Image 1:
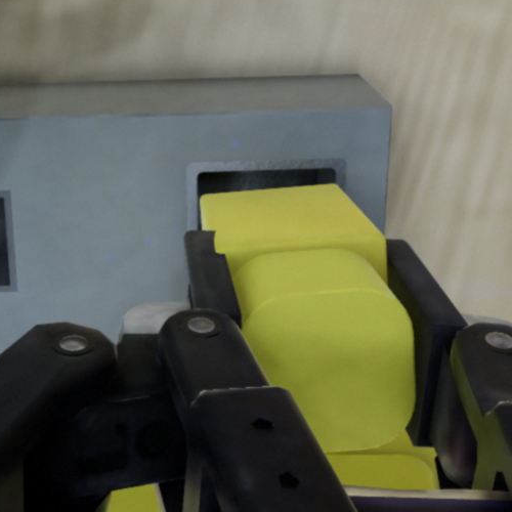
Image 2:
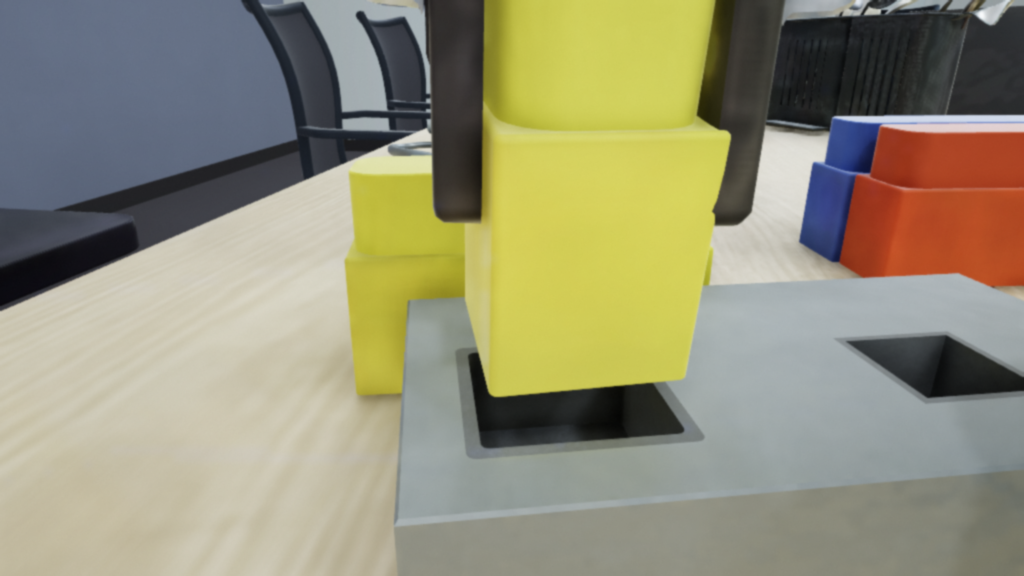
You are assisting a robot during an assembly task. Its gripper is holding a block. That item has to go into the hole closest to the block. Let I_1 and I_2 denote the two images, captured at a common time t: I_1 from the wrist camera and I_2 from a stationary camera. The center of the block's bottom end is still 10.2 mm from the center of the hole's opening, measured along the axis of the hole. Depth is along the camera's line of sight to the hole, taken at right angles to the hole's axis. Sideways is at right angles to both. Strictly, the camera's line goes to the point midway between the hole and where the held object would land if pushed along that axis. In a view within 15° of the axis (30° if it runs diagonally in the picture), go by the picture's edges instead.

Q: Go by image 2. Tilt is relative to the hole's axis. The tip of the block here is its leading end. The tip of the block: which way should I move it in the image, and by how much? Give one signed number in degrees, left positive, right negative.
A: -2°

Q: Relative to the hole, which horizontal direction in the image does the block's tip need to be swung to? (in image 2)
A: Right

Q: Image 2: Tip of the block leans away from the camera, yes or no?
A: Yes

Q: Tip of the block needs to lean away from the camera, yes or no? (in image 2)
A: No

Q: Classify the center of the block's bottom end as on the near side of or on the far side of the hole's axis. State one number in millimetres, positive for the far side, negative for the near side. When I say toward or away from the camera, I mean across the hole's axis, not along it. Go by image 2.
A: 0.5

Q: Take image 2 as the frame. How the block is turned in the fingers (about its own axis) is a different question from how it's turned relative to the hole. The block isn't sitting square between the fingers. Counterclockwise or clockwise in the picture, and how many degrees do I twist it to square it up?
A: Clockwise, 7°

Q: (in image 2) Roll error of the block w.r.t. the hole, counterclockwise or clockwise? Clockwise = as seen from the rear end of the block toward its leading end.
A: counterclockwise

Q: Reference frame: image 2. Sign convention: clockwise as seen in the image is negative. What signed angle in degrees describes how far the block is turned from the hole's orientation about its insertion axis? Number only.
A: 3
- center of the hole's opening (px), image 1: (265, 234)
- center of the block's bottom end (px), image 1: (272, 255)
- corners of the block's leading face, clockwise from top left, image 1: (199, 194), (338, 182), (344, 315), (209, 326)
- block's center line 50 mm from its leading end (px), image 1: (318, 350)
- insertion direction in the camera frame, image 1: [-0.02, -0.29, 0.96]
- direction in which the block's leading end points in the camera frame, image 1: [0.00, -0.17, 0.99]
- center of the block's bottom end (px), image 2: (565, 334)
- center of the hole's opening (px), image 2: (564, 388)
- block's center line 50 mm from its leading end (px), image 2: (590, 19)
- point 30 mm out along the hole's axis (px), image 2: (569, 223)
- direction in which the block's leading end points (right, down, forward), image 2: [-0.03, 0.88, 0.47]
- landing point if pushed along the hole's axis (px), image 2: (563, 386)
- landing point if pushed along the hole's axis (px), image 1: (265, 236)

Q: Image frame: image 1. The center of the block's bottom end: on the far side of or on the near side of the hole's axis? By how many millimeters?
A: far side, 0.6 mm
